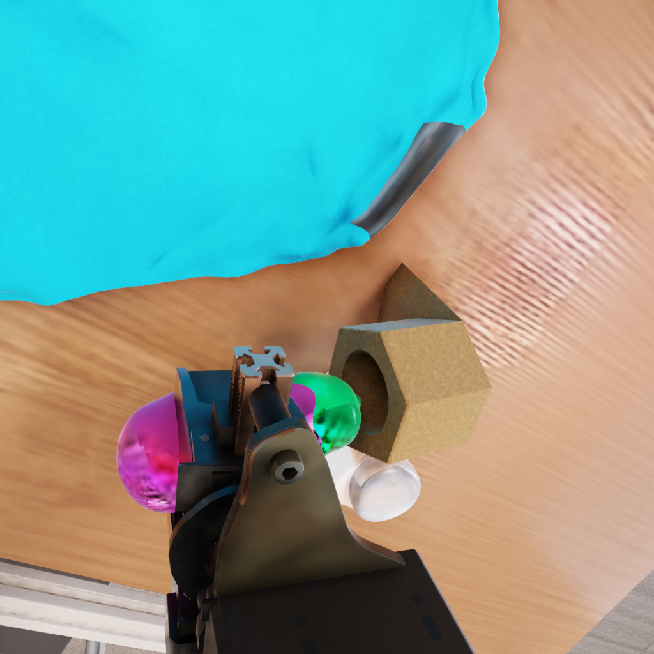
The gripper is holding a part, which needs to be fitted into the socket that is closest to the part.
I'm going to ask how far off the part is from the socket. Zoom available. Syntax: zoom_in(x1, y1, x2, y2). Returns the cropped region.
zoom_in(30, 274, 410, 654)
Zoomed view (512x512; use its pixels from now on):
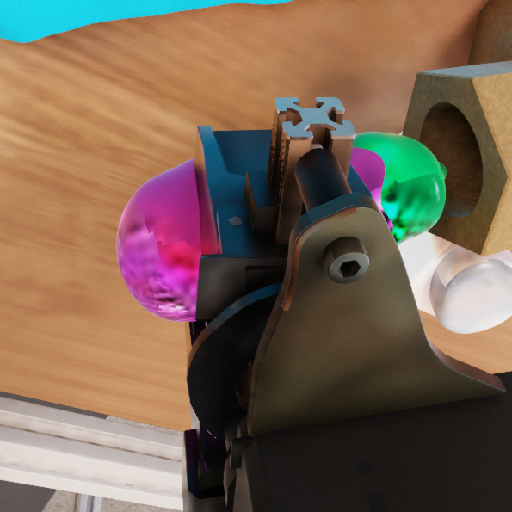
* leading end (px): (443, 170)
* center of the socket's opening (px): (447, 160)
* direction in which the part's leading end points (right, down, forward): [0.84, -0.17, 0.51]
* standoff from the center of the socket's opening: 1.9 mm
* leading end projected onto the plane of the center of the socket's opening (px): (450, 169)

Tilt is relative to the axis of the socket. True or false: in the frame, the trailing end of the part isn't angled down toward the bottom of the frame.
False

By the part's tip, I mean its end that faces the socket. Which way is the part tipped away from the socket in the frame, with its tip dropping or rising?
rising

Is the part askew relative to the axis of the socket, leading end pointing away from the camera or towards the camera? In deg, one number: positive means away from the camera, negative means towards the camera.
0

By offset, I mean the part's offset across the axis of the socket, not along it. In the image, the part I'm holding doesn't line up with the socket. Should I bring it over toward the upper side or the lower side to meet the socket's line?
upper
